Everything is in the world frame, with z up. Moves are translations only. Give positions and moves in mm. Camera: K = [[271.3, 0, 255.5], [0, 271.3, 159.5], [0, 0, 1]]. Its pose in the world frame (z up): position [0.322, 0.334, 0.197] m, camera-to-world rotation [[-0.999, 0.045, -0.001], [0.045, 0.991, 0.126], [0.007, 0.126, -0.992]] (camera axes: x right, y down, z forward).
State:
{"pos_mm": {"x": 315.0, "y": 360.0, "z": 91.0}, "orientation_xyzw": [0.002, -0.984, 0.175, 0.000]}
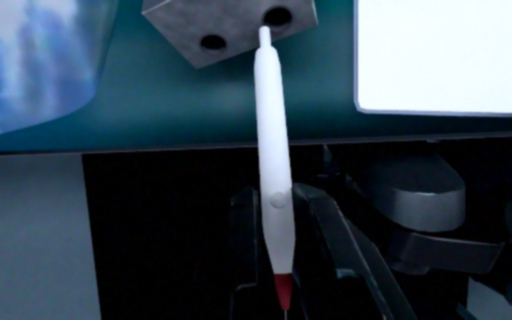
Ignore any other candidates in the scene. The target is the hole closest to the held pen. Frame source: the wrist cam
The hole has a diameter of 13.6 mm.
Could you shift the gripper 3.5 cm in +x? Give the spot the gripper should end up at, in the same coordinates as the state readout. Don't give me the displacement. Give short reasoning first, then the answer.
Now at {"x": 315.0, "y": 360.0, "z": 91.0}
Move by {"x": 35.0, "y": 0.0, "z": 0.0}
x: 315.0 + 35.0 = 350.0
y: 360.0 + 0.0 = 360.0
z: 91.0 + 0.0 = 91.0
Answer: {"x": 350.0, "y": 360.0, "z": 91.0}

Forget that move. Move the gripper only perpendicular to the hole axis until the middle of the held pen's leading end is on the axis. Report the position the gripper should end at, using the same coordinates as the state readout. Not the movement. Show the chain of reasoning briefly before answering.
Now at {"x": 315.0, "y": 360.0, "z": 91.0}
Move by {"x": -6.5, "y": -1.3, "z": 2.4}
x: 315.0 - 6.5 = 308.5
y: 360.0 - 1.3 = 358.7
z: 91.0 + 2.4 = 93.4
Answer: {"x": 308.5, "y": 358.7, "z": 93.4}
